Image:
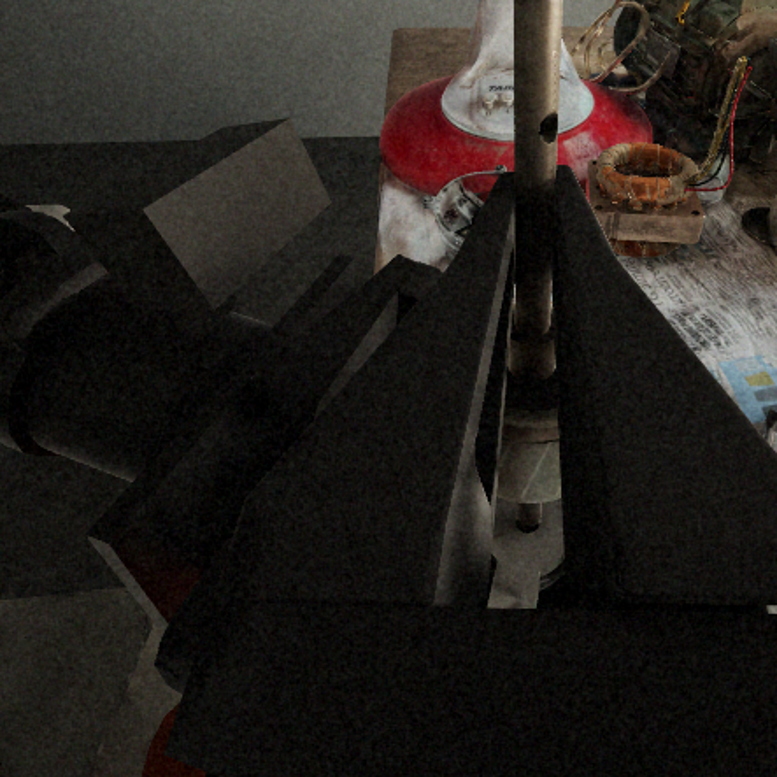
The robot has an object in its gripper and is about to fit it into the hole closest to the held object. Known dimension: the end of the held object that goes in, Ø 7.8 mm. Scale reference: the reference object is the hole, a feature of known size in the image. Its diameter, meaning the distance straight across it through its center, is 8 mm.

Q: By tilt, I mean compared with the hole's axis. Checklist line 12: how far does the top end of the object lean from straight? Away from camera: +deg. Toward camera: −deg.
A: 5°

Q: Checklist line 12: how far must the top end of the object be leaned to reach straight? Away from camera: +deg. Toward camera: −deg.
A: -5°
